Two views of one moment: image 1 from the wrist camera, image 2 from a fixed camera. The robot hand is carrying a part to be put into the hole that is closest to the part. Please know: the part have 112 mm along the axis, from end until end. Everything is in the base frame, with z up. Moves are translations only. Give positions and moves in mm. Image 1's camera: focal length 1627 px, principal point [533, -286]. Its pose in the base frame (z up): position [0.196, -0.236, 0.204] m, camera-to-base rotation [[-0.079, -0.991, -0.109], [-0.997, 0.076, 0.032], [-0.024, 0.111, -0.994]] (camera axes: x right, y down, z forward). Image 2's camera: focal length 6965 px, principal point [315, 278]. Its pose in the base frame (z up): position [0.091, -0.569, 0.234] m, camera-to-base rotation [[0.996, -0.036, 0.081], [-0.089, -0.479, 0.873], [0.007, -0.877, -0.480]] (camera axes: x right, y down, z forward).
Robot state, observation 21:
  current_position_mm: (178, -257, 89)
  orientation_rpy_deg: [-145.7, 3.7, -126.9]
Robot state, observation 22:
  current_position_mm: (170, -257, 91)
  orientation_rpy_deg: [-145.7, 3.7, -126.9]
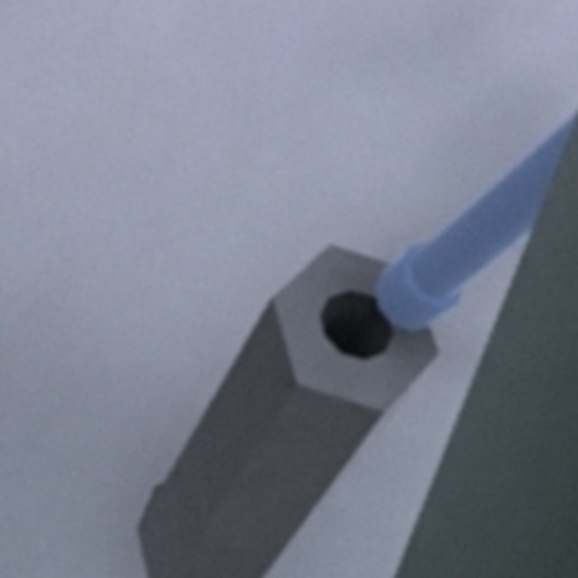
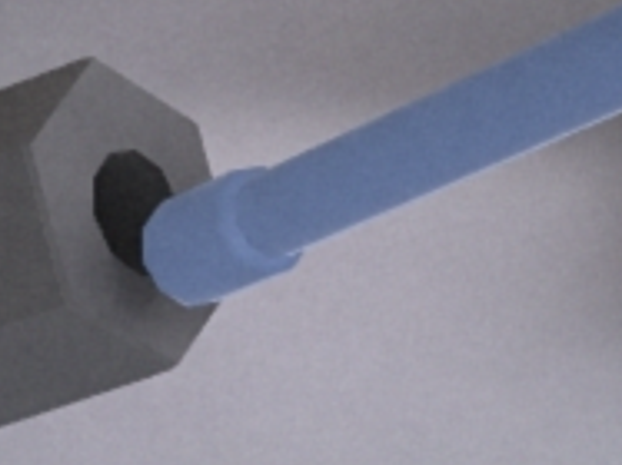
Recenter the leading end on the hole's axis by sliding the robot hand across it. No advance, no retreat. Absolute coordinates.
(171, -253, 93)
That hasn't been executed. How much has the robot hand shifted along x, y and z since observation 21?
(-8, 0, 2)
